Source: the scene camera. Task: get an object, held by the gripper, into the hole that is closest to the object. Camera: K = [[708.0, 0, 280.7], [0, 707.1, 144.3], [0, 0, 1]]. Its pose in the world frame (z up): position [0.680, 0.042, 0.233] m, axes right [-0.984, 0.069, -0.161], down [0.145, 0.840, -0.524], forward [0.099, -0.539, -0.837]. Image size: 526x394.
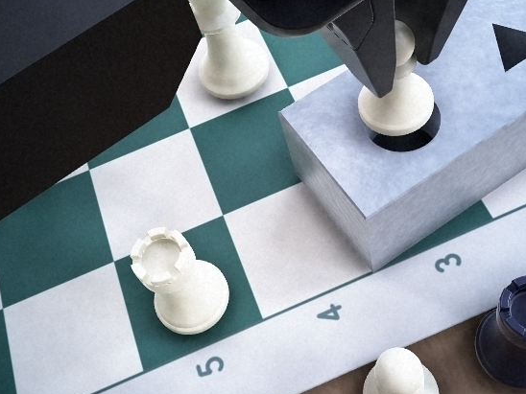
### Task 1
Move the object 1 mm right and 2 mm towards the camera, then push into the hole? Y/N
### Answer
Yes. It's already straight, so go ahead.

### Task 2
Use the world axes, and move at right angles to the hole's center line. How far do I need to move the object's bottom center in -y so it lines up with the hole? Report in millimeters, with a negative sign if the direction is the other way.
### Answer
-2

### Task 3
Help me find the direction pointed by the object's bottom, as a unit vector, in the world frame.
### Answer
[-0.02, 0.02, -1.00]

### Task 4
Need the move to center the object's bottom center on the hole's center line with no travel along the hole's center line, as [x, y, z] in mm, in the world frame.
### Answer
[-1.2, 2.3, 0.0]

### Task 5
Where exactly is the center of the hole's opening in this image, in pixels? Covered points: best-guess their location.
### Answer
[401, 119]

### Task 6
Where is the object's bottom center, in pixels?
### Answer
[395, 106]

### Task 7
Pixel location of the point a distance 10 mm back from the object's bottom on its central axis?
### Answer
[394, 84]

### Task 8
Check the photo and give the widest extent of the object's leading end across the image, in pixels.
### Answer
75 px

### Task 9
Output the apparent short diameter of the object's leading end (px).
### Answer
60 px

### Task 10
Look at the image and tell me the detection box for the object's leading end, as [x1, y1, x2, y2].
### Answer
[358, 77, 433, 137]

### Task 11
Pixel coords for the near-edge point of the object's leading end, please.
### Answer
[396, 137]

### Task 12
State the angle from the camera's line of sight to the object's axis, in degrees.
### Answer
36°

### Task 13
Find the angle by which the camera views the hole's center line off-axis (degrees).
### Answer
34°

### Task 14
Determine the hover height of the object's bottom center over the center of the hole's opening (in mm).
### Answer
3 mm

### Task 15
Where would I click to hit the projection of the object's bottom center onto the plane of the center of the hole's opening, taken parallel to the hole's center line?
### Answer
[396, 113]

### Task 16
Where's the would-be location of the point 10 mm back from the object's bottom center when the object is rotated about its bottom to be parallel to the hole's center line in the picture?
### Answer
[394, 85]
